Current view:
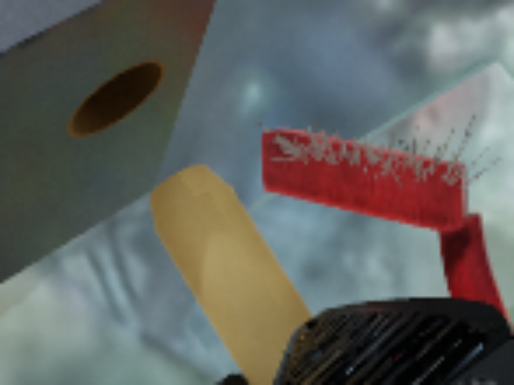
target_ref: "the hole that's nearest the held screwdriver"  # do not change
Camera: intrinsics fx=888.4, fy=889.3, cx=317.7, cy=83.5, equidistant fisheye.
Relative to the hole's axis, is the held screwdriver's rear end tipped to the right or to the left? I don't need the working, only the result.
Left

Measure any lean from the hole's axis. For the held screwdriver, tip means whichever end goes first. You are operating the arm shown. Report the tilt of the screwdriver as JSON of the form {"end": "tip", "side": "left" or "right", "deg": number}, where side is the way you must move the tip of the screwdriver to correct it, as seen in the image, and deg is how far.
{"end": "tip", "side": "left", "deg": 6}

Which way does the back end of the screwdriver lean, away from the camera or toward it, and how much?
Toward the camera, 5 degrees.

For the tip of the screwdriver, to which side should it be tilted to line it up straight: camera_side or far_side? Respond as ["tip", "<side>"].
["tip", "camera_side"]
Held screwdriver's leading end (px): [178, 184]
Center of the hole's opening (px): [117, 99]
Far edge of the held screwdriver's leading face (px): [184, 193]
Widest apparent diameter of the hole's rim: 109 px
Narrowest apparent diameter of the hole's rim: 38 px
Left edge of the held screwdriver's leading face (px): [147, 203]
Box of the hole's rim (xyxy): [71, 63, 162, 134]
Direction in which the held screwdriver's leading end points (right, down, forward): [-0.54, -0.78, 0.32]
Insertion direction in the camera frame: [-0.62, -0.75, 0.22]
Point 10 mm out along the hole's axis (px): [153, 149]
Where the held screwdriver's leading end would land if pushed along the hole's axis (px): [116, 100]
